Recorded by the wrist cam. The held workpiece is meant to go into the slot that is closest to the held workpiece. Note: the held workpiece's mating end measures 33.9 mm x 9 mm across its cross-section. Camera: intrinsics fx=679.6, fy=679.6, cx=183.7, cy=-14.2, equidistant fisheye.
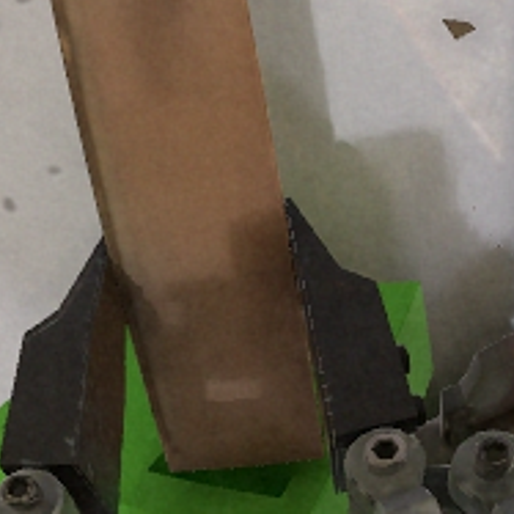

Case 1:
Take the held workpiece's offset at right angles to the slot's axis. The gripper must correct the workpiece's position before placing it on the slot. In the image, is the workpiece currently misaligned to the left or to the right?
To the right

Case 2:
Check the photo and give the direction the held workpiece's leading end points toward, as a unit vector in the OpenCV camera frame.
[0.19, 0.98, 0.04]

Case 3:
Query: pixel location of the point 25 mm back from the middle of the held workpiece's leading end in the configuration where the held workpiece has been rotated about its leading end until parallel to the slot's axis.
x=221, y=374

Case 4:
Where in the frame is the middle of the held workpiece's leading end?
x=247, y=456

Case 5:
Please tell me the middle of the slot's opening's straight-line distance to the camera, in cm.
16.7 cm

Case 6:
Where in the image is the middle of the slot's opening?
x=219, y=470

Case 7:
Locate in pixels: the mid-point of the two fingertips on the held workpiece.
x=200, y=220

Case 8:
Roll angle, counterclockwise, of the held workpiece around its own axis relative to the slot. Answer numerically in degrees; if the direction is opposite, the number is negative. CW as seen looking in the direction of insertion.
26

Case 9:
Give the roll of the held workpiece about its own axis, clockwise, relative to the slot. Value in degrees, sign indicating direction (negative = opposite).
-26

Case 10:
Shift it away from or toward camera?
Away

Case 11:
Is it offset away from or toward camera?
Toward

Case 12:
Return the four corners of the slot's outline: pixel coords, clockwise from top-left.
x=167, y=445, x=298, y=467, x=280, y=498, x=146, y=470

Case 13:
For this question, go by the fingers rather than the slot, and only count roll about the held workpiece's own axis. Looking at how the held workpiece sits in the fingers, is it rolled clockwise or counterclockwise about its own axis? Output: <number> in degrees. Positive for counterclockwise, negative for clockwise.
-2

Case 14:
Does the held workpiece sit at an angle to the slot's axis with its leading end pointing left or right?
Left

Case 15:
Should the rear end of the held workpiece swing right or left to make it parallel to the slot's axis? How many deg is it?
4 degrees left

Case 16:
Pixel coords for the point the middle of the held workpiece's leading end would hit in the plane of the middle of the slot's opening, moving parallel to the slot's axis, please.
x=250, y=467

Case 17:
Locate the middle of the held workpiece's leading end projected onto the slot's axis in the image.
x=215, y=460
